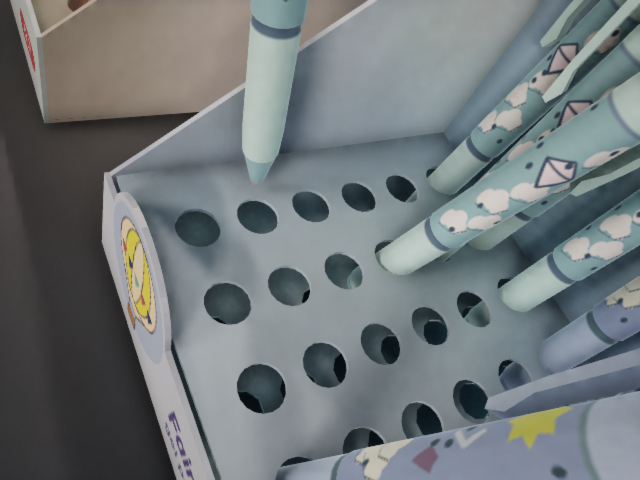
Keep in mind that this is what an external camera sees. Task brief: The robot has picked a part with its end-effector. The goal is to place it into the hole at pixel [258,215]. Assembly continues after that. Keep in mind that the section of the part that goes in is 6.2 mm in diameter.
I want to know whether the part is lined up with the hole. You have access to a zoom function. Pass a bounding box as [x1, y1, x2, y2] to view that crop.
[180, 80, 380, 280]
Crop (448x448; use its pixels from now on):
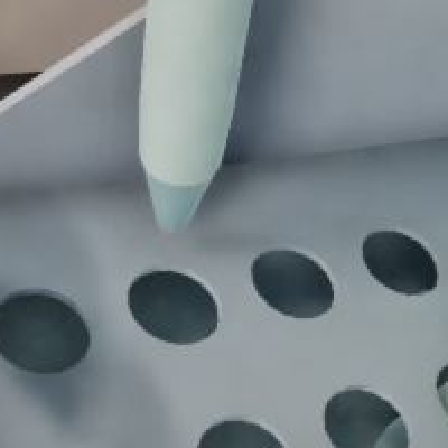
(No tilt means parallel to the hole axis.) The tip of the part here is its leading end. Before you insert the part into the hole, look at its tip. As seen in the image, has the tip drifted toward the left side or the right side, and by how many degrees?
The right side, 9 degrees
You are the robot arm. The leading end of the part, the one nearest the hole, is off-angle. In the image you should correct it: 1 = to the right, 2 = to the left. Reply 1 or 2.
2
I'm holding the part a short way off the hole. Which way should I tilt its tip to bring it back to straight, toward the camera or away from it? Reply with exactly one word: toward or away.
toward
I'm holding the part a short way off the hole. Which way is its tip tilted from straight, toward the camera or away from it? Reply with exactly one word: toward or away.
away
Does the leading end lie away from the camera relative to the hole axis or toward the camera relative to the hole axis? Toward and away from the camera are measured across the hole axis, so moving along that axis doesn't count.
Away
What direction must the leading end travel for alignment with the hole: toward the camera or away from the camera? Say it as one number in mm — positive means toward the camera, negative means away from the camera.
7.5
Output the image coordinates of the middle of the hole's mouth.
(174, 304)
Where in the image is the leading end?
(170, 232)
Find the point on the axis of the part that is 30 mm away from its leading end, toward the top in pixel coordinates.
(194, 45)
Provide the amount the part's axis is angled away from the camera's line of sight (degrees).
40 degrees
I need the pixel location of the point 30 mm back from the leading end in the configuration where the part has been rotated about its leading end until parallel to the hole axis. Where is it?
(238, 53)
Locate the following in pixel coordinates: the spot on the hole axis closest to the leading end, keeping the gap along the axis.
(181, 287)
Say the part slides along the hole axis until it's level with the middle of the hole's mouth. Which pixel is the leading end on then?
(164, 250)
